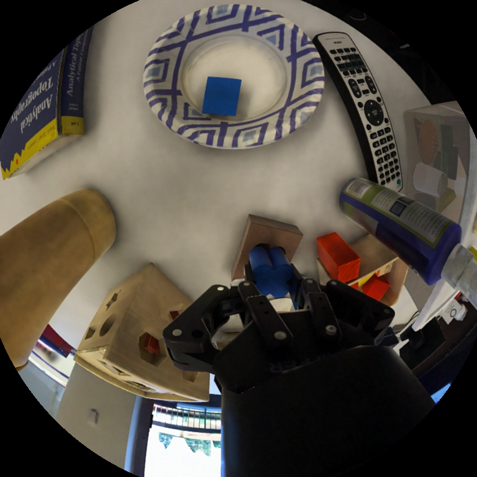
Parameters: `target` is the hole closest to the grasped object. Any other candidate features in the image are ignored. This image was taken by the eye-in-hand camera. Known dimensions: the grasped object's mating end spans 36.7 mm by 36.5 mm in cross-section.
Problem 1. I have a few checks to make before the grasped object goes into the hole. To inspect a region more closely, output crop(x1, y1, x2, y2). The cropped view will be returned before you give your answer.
crop(210, 210, 310, 310)
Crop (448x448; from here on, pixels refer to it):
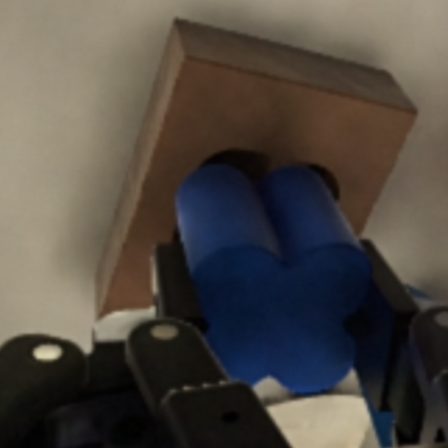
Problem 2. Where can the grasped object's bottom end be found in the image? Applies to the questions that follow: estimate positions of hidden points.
[249, 233]
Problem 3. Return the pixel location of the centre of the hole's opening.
[254, 221]
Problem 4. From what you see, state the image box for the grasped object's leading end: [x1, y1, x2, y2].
[170, 162, 331, 297]
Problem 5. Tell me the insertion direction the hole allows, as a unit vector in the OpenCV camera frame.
[-0.04, -0.48, 0.88]
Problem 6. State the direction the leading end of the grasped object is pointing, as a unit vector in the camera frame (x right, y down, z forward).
[-0.02, -0.35, 0.94]
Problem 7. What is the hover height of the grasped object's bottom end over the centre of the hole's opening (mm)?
4.5 mm
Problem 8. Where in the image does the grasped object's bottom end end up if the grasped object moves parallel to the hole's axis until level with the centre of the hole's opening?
[246, 222]
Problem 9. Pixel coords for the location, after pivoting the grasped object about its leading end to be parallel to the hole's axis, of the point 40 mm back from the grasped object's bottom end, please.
[281, 350]
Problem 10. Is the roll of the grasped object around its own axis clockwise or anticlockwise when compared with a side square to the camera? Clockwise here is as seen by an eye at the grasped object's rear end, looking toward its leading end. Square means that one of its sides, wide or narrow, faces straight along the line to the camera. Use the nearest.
clockwise
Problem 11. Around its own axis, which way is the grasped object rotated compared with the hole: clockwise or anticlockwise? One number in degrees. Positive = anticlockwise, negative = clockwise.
13
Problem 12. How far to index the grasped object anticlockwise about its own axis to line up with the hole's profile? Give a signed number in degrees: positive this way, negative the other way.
-13
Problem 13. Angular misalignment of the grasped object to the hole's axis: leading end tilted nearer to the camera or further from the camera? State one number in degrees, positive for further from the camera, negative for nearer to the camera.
9
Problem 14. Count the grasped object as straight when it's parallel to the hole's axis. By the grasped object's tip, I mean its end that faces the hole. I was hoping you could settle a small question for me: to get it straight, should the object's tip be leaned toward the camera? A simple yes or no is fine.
Yes
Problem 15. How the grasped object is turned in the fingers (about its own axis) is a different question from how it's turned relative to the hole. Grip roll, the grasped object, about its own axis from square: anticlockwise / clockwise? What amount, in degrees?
clockwise, 1 degree
